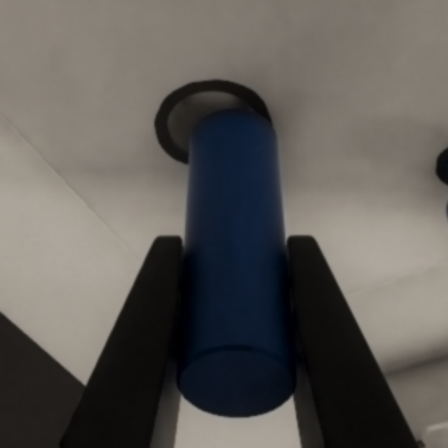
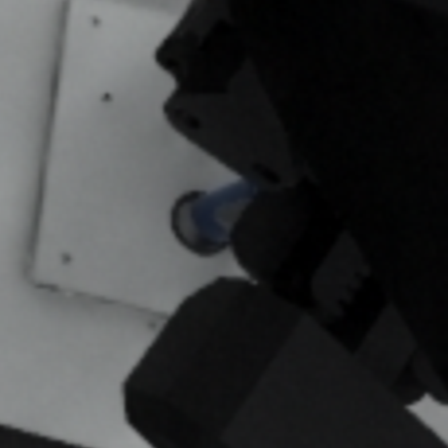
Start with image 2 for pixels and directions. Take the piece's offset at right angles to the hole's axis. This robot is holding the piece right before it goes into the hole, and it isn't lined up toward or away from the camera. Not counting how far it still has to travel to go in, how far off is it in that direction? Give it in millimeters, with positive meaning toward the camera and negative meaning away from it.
-4 mm
